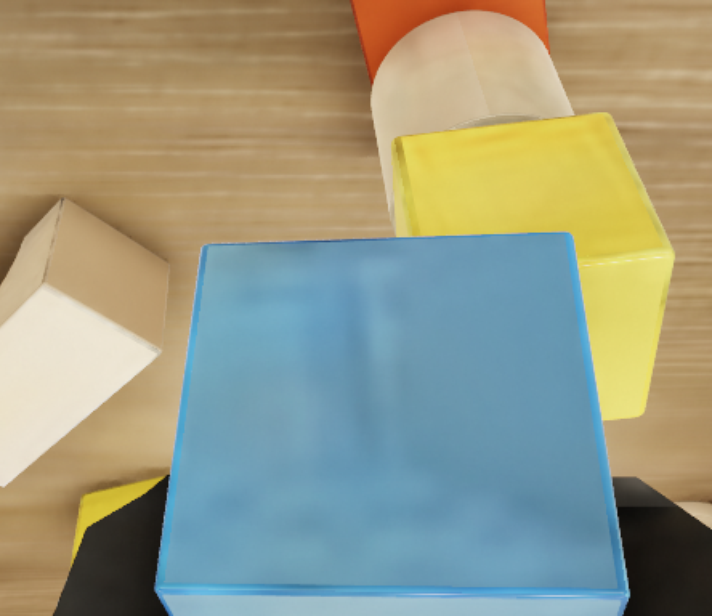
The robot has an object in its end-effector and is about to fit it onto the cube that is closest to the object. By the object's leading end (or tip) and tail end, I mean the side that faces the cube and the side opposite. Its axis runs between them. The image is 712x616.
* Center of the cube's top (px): [539, 355]
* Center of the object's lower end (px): [397, 432]
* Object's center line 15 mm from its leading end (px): [397, 568]
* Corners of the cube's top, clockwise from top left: [413, 280], [680, 249], [647, 420], [423, 444]
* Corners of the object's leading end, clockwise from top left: [199, 241], [574, 228], [525, 555], [291, 554]
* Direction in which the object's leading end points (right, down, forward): [0.06, -0.79, 0.62]
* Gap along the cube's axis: 0.0163 m
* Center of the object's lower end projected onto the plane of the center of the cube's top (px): [381, 323]
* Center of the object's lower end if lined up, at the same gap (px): [571, 463]
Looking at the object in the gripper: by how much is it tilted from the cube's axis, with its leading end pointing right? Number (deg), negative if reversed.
8
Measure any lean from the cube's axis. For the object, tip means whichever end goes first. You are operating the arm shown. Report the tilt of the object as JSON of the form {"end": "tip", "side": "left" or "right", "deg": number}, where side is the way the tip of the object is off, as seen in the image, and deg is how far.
{"end": "tip", "side": "right", "deg": 8}
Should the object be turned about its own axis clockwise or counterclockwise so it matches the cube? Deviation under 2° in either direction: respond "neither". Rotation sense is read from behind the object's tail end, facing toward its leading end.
neither
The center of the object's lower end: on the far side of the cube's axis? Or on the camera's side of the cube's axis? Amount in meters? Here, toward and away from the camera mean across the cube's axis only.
Camera's side, 0.0113 m
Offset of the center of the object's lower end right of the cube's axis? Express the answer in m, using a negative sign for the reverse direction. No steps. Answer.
-0.0174
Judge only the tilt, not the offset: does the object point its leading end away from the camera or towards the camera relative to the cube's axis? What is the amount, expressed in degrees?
Towards, 6°
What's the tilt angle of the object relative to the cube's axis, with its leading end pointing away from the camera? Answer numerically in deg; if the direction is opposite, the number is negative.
-6
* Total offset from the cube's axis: 0.0207 m
